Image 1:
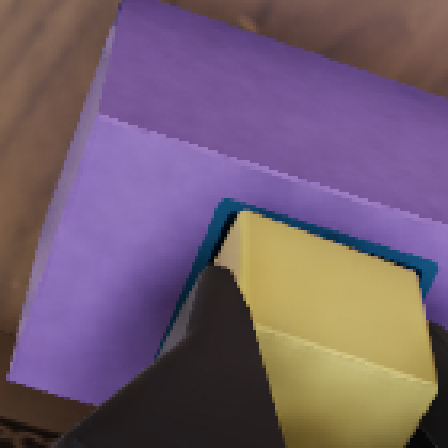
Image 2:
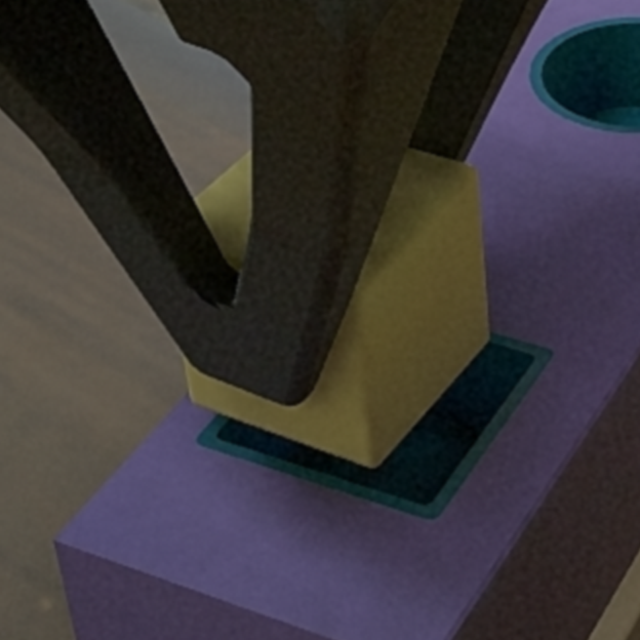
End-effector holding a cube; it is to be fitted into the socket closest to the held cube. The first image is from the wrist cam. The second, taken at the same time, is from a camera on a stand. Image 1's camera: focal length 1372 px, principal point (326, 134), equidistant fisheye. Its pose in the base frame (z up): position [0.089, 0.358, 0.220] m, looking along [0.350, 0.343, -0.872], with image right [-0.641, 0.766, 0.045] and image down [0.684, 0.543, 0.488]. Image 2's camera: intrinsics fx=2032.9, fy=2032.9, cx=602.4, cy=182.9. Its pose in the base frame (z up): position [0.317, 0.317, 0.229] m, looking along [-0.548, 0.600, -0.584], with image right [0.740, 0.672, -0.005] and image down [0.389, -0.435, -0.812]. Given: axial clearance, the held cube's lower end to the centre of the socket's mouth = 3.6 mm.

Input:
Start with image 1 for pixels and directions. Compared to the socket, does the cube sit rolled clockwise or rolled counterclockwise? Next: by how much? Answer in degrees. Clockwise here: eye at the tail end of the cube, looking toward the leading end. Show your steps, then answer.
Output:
Across its leading end, its midline runs from (202, 281) to (376, 342)
Matched to the socket, that would run from (200, 286) to (379, 337)
So it's rolled about 4° clockwise
So: Clockwise, 4 degrees
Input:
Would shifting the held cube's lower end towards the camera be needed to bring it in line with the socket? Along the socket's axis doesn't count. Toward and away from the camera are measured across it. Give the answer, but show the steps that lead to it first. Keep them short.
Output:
Image 1: leading end at (291, 312), socket at (291, 320)
Image 2: leading end at (343, 372), socket at (379, 395)
Let g be the gap along the axis, d the offset away from image 1's camera, and s the offset to the right in image 1
s ≈ 0.0 mm
In image 1 it looks -1.1 mm out along the axis: 0.6 g + 0.8 d = -1.1
In image 2 it looks 3.1 mm out along the axis: 0.75 g - 0.11 d + 0.65 s = 3.1
Solving: g = 3.5 mm, d = -4.0 mm
So: No
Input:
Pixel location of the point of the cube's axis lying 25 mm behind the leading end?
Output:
(298, 433)
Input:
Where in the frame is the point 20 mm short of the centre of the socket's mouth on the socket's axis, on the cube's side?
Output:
(295, 414)
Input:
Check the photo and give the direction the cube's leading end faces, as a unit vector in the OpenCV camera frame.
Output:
[-0.06, -0.47, 0.88]
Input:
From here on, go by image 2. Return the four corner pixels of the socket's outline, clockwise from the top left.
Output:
(335, 297), (537, 355), (428, 507), (213, 437)
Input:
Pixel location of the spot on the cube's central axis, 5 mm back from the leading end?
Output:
(339, 339)
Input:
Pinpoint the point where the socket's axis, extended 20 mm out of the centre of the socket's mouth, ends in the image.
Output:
(367, 262)
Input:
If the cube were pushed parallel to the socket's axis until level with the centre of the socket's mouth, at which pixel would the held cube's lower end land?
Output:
(345, 395)
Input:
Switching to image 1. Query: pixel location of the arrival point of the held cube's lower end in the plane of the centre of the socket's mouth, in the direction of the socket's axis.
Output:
(290, 297)
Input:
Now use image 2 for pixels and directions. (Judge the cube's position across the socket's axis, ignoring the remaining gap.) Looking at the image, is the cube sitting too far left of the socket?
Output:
Yes
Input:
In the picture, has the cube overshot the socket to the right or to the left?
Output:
It has overshot to the left.
